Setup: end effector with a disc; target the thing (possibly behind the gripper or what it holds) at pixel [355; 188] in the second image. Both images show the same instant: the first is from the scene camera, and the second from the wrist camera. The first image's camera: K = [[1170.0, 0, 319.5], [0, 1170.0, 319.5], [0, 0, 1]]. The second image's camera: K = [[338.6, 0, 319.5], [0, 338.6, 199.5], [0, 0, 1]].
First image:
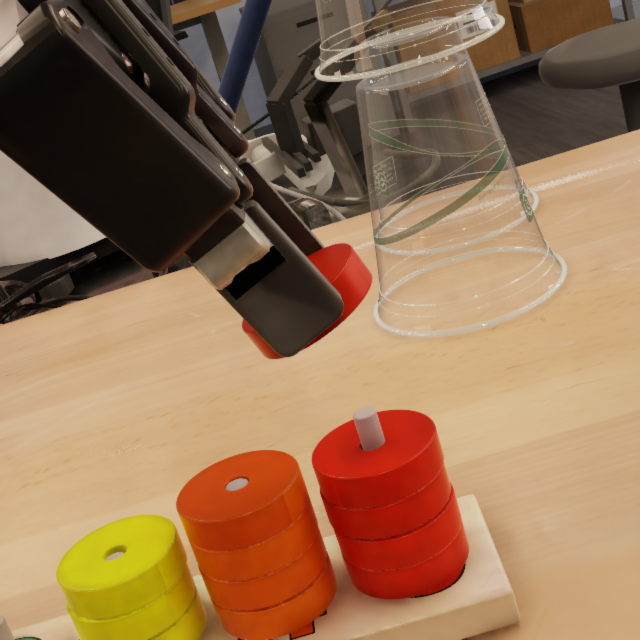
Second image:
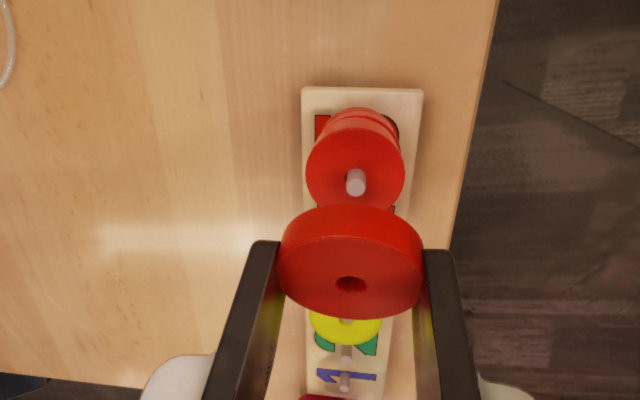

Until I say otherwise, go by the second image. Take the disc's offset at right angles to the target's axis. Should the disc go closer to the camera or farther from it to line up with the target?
Closer
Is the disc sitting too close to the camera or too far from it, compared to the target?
Too far
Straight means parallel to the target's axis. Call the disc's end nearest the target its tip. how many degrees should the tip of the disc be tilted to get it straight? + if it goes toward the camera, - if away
-19°
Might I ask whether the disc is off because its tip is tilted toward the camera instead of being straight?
Yes
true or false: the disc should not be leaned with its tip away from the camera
false
